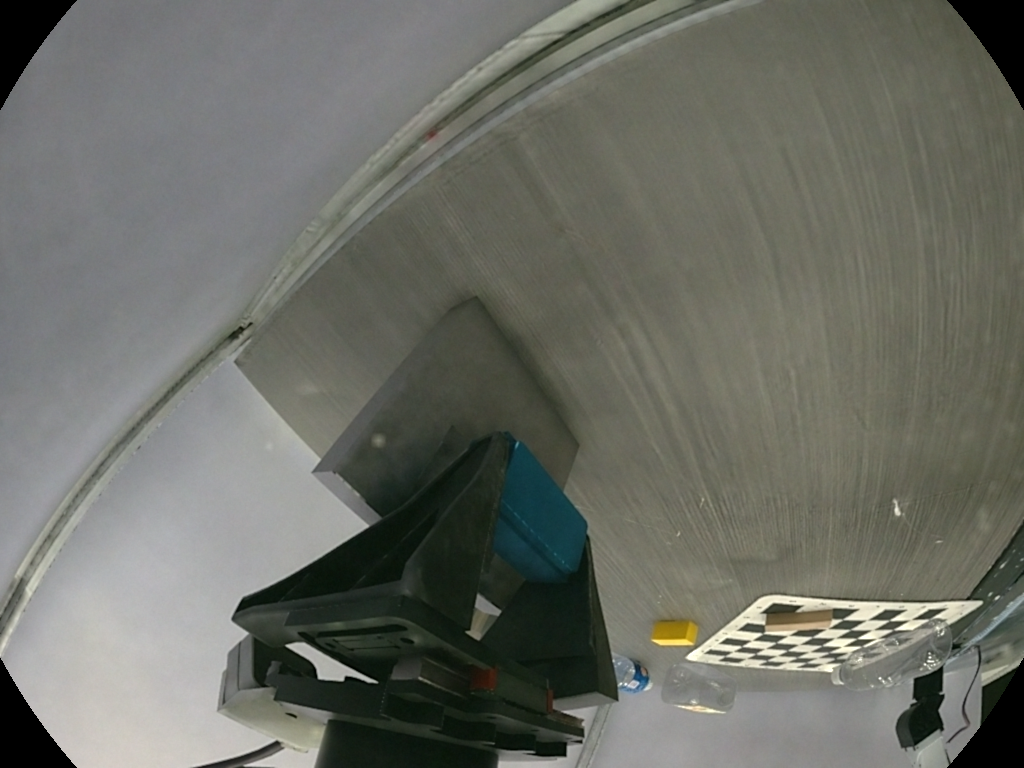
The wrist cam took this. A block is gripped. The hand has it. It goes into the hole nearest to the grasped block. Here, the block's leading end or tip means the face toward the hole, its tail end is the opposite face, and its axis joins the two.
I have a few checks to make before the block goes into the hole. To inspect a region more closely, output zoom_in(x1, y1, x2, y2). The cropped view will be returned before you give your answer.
zoom_in(340, 270, 680, 610)
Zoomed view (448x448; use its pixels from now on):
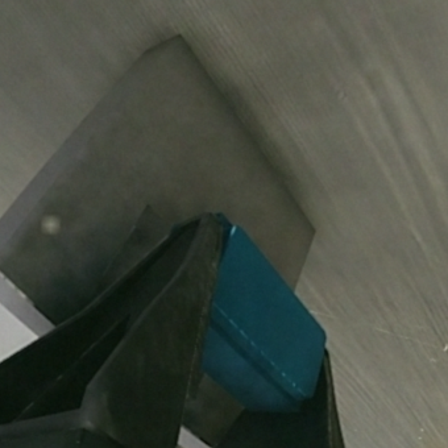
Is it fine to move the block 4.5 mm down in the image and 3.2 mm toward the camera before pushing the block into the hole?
Not yet. That move goes the wrong way. Swing the block's tail end 5 degrees down in the image and 2 degrees toward the camera, pivoting on its leading end. Shift the block 4.5 mm up in the image and 3.2 mm toward the camera. Then slide it straight in.
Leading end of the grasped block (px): (214, 325)
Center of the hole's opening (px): (185, 311)
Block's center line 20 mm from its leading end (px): (266, 320)
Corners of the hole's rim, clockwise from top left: (147, 203), (255, 324), (220, 405), (91, 291)
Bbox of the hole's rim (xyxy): [91, 203, 255, 405]
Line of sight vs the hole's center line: 45 degrees
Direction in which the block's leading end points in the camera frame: [-0.78, 0.28, 0.56]
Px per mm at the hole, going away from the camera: 2.1
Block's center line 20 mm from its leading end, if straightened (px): (265, 325)
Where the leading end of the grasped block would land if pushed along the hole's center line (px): (192, 325)
